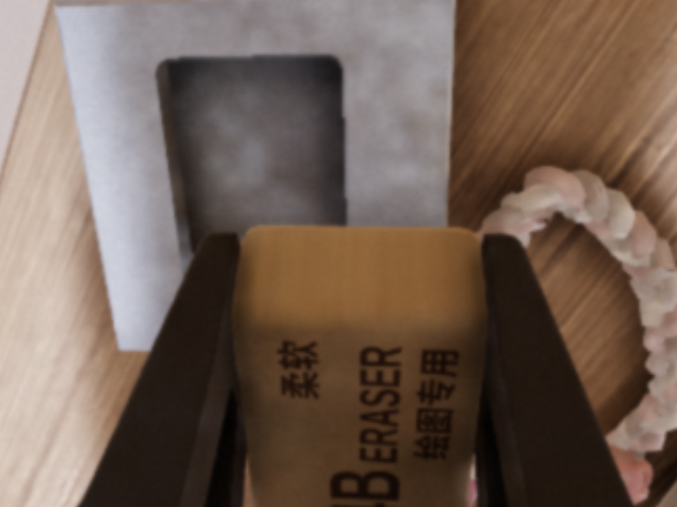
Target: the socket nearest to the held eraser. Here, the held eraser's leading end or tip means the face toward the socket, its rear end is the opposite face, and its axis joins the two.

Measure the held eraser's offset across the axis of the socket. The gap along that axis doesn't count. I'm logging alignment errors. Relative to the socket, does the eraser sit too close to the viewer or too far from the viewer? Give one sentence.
It sits too close to the viewer.
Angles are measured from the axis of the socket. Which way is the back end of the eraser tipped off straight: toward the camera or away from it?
The back end is tipped away from the camera.
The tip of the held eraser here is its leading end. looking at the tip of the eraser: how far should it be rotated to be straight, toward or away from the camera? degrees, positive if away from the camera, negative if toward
+8.6°
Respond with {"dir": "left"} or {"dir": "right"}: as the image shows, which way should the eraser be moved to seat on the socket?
{"dir": "left"}
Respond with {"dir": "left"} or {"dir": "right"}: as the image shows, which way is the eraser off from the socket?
{"dir": "right"}
